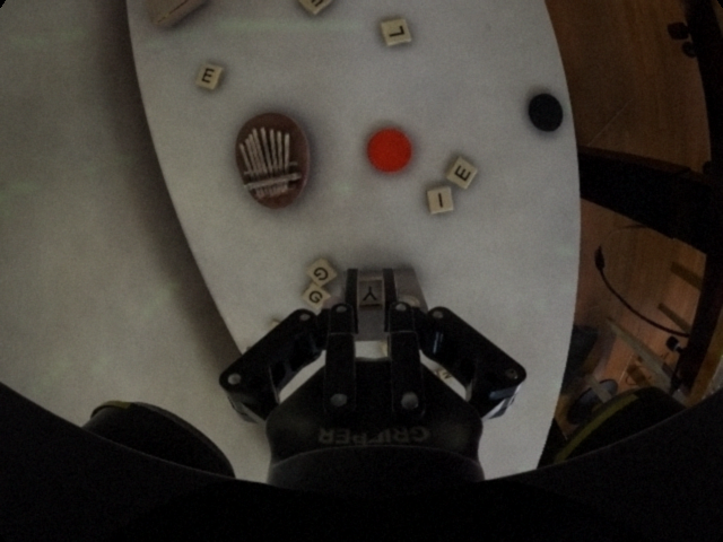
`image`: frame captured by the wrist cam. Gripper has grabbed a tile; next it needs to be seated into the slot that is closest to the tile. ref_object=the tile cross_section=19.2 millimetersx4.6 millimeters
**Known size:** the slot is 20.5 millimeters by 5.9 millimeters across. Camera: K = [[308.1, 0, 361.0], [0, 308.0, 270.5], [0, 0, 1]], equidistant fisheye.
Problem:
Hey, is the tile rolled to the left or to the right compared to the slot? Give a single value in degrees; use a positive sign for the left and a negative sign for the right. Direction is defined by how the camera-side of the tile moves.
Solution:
-6
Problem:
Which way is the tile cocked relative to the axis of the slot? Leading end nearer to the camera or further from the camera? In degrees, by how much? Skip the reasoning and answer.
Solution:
further, 7°
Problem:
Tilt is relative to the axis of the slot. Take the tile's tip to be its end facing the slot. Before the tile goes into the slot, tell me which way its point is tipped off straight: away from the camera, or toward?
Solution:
Away
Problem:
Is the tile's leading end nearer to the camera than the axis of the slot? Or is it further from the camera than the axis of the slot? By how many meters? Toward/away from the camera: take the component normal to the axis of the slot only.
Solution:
0.000 m
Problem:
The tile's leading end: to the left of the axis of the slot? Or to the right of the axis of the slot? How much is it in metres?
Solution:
right, 0.003 m
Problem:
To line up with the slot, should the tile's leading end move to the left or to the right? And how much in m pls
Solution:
left, 0.003 m
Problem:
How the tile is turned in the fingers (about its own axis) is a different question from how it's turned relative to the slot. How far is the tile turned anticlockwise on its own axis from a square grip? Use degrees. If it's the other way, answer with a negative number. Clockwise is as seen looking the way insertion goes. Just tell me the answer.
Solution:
6
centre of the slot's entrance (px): [364, 304]
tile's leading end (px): [369, 303]
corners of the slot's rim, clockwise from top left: [349, 302], [379, 301], [380, 305], [349, 307]
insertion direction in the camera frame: [0.06, 0.91, 0.41]
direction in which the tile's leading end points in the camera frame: [0.02, 0.85, 0.52]
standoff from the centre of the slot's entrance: 0.001 m
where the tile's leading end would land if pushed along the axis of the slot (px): [369, 304]
